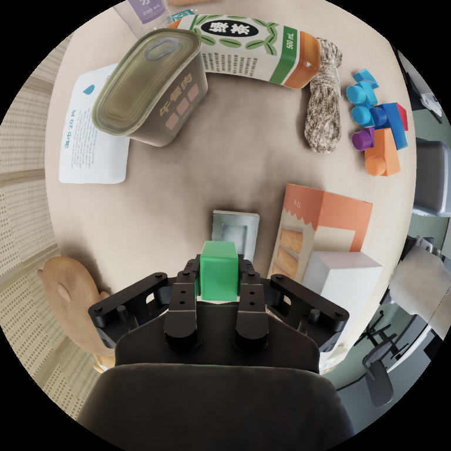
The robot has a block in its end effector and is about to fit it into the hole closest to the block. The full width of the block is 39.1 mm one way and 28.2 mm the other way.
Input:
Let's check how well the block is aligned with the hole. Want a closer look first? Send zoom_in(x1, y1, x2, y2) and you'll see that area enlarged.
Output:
zoom_in(160, 180, 280, 300)
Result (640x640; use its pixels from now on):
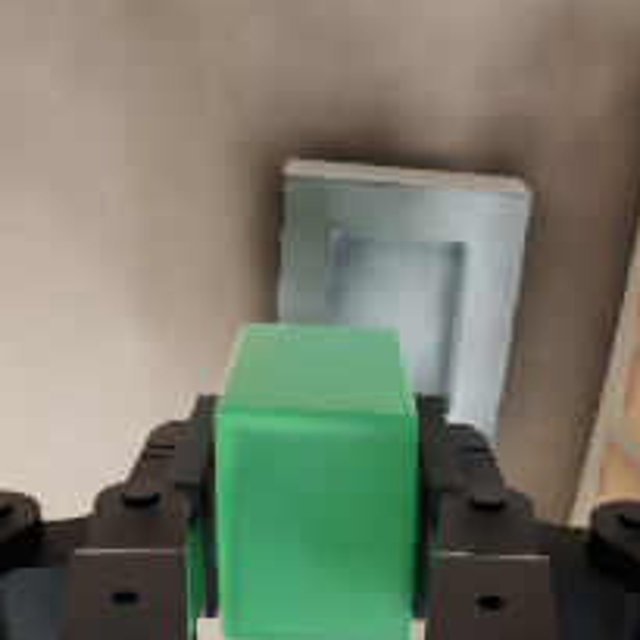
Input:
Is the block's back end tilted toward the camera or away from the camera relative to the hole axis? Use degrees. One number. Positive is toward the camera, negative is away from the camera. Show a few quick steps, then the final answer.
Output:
If it were straight, the block would be seen about 29° from end-on
It's seen about 24° from end-on
Its back end leans 29 - 24 = 5° toward the camera, so its leading end points away from the camera
So: 5
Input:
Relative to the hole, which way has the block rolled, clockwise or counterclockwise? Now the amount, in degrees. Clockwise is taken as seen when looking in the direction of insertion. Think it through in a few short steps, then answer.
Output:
Across its leading end, its midline runs from [242, 424] to [398, 428]
Matched to the hole, that would run from [242, 420] to [397, 431]
So it's rolled about 3° counterclockwise
So: Counterclockwise, 3 deg
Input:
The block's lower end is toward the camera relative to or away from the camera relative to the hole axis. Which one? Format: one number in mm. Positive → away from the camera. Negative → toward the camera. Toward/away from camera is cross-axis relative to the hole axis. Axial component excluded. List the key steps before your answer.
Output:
Leading end at [320, 426], hole at [393, 327]
Gap along the axis ≈ 31.3 mm
Pushed straight in, it lands at [323, 354]
Its miss has a component of 24.1 px away from the camera
Scale that way ≈ 4.37 px/mm
Offset = 24.1 / 4.37 = 5.5 mm
So: 5.5
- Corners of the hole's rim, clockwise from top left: [330, 229], [474, 241], [450, 416], [316, 407]
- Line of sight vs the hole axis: 23 deg
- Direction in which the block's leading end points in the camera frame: [-0.02, -0.21, 0.98]
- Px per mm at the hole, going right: 4.8
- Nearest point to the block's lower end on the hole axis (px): [403, 396]
